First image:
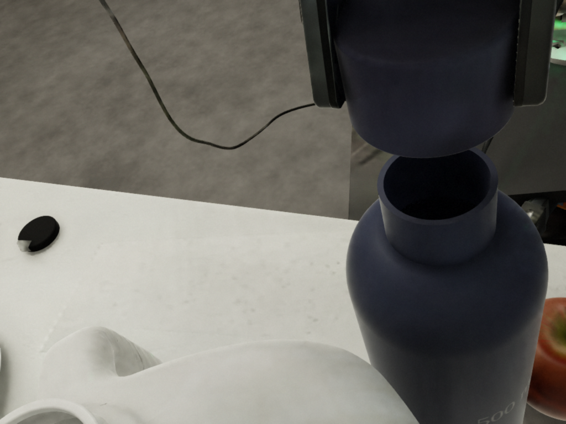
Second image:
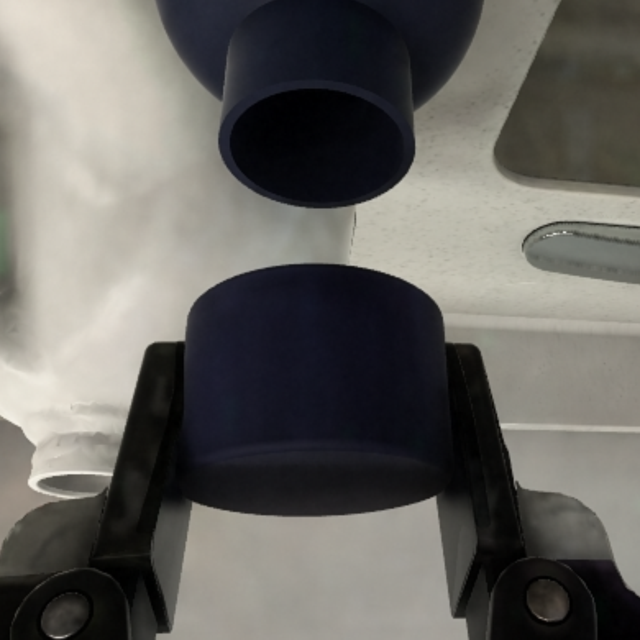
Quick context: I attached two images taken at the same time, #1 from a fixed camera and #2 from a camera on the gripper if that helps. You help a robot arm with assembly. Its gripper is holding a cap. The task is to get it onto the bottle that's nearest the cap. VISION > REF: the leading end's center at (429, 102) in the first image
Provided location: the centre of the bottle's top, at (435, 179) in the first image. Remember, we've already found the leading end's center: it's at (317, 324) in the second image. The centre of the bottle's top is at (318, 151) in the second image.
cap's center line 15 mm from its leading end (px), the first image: (426, 54)
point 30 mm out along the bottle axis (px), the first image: (430, 104)
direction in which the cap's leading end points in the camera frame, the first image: [0.25, 0.63, 0.73]
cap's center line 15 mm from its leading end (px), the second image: (316, 409)
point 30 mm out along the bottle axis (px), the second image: (315, 291)
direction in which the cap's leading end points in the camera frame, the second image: [-0.05, -0.87, 0.48]
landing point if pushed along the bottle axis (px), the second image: (320, 165)
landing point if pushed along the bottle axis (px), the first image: (436, 189)
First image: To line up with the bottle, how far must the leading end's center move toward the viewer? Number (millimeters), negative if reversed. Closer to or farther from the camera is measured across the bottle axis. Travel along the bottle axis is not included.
-4
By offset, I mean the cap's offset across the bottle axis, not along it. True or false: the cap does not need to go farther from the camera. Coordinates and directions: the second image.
True
